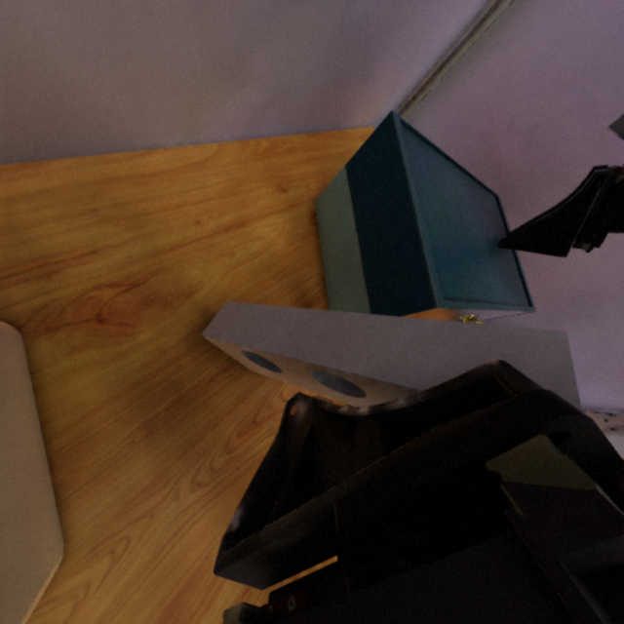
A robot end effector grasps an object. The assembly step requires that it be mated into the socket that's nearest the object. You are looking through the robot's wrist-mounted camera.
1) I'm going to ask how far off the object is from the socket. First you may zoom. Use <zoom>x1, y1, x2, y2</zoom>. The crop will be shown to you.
<zoom>280, 350, 390, 460</zoom>
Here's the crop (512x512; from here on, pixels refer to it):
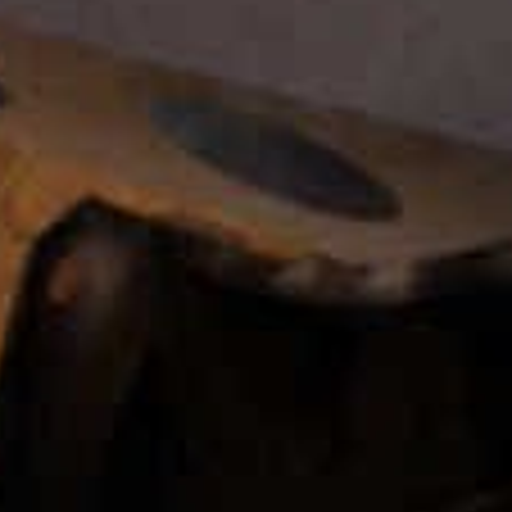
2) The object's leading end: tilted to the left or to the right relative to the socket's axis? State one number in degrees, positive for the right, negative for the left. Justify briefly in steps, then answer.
Leading end at (238, 232)
10 mm back along its center line: (202, 300)
If it were straight, that would be at (212, 305)
The difference has a component of 11.0 px to the left
At about 7.54 px/mm, that's 11.0 / 7.54 = 1.5 mm
Its rear end leans asin(1.5 / 10) = 9° that way, so its leading end points to the right
Answer: 9
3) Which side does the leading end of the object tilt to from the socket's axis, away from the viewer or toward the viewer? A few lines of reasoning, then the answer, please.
If it were straight, the object would be seen about 80° from end-on
It's seen about 85° from end-on
Its rear end leans 85 - 80 = 5° away from the viewer, so its leading end points toward the viewer
Answer: Toward
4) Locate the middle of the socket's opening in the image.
(267, 161)
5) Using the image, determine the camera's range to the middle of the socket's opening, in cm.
15.9 cm
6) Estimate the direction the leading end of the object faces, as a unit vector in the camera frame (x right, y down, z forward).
[0.52, -0.77, 0.37]
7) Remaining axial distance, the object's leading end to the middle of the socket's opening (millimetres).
11.7 mm
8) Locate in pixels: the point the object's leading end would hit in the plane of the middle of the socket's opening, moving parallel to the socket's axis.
(266, 153)
